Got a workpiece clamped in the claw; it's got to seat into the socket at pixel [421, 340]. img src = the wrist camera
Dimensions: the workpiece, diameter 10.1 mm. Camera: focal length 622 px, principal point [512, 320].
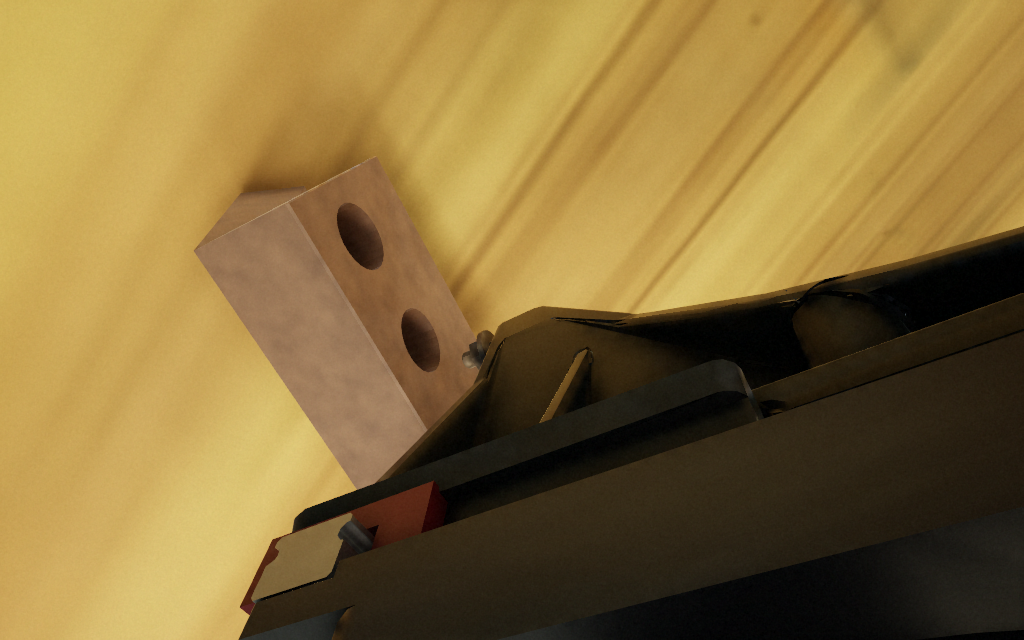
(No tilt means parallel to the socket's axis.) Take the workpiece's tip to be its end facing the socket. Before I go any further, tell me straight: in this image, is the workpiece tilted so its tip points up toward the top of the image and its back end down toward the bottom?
No
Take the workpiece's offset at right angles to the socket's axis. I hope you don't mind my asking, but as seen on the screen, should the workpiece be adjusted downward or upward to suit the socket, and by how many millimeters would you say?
Upward, 8.3 mm
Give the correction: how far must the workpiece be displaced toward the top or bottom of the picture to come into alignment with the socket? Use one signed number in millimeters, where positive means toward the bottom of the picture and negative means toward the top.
-8.3 mm
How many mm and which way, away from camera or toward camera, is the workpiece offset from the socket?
6.0 mm away from the camera.
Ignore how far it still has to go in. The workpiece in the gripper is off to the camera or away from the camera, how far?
Away from the camera, 6.0 mm.
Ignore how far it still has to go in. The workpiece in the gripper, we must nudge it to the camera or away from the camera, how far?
To the camera, 6.0 mm.
